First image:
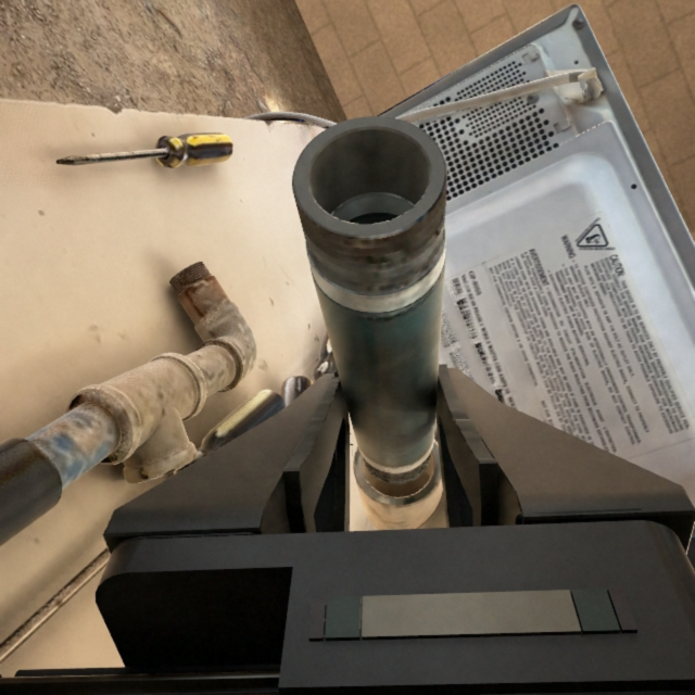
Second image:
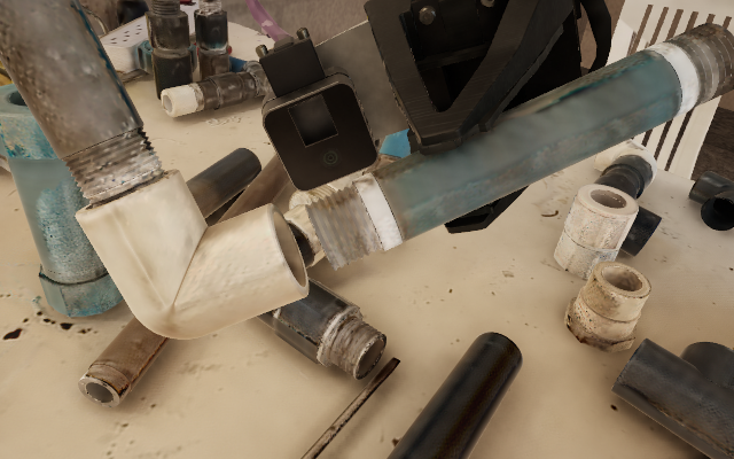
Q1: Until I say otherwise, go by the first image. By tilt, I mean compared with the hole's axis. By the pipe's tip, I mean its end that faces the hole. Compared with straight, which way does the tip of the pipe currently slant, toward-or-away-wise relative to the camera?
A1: Away from the camera
